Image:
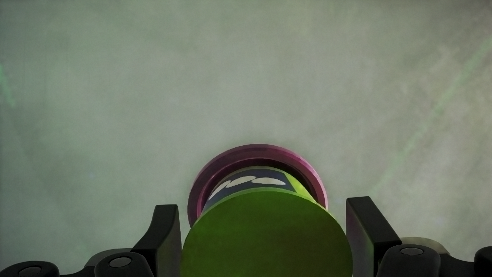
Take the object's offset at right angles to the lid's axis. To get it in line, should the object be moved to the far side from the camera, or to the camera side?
To the far side from the camera, 0.8 mm.
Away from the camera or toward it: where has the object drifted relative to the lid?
Toward it
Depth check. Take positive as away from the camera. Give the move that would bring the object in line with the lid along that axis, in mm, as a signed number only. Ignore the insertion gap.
+0.8
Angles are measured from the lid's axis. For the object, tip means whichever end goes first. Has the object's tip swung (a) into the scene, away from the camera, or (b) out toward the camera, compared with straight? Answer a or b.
a
